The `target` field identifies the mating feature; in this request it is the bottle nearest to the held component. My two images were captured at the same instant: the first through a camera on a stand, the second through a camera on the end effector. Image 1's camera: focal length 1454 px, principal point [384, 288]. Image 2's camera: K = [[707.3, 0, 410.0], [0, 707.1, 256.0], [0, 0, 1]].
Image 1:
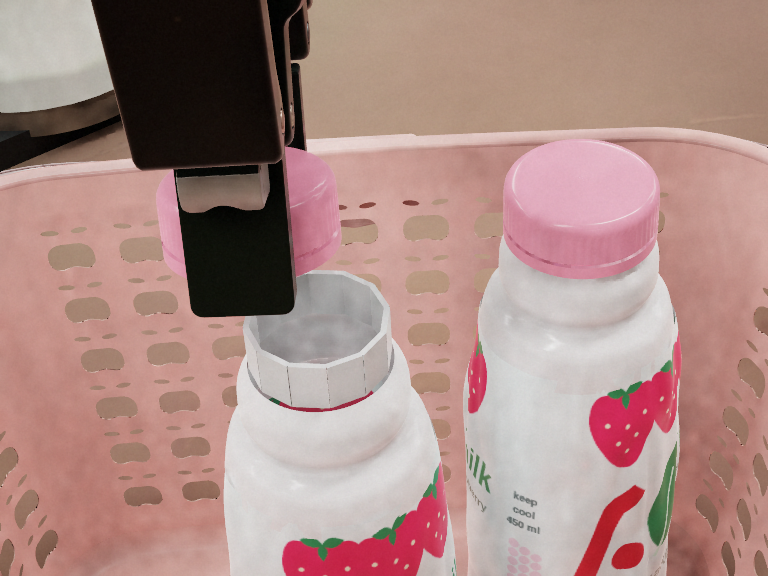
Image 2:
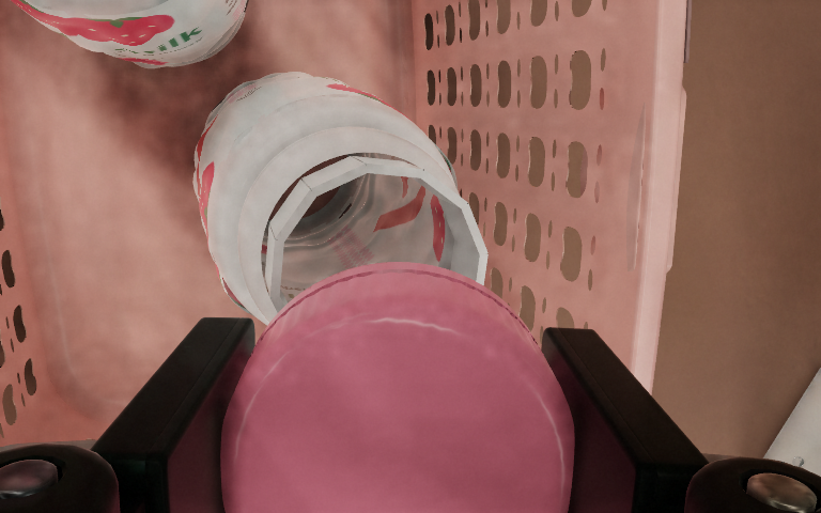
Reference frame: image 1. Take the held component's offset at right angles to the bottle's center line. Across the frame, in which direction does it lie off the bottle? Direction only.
left

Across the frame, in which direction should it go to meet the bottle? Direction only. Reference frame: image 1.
right

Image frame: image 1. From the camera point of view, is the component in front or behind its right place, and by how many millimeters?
Behind, 3.9 mm

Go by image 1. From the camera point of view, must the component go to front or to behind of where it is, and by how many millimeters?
To front, 3.9 mm

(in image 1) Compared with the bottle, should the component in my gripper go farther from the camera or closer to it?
It should go closer to the camera.

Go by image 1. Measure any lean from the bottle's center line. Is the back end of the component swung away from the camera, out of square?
Yes
